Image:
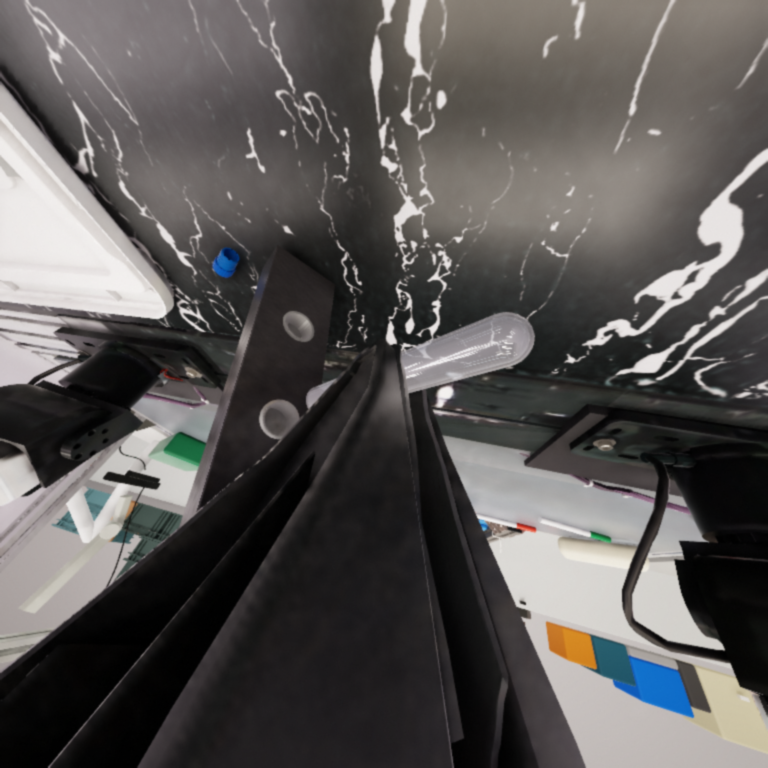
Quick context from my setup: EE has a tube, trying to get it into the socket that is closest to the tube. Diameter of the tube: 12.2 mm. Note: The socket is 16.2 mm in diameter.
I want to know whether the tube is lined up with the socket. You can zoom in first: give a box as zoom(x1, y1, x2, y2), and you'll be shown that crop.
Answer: zoom(240, 350, 340, 450)
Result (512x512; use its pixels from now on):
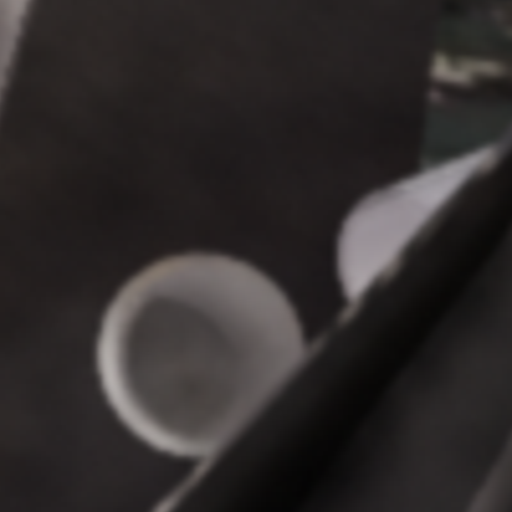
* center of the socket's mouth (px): (208, 353)
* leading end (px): (407, 262)
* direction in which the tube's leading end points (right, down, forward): [-0.74, 0.23, 0.63]
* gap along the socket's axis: 0.028 m
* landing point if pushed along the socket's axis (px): (247, 334)

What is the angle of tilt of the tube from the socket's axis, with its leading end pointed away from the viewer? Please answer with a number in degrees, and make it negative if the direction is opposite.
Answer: 0

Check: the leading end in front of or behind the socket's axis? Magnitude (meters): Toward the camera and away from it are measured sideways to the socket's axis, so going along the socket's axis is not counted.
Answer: 0.004 m behind
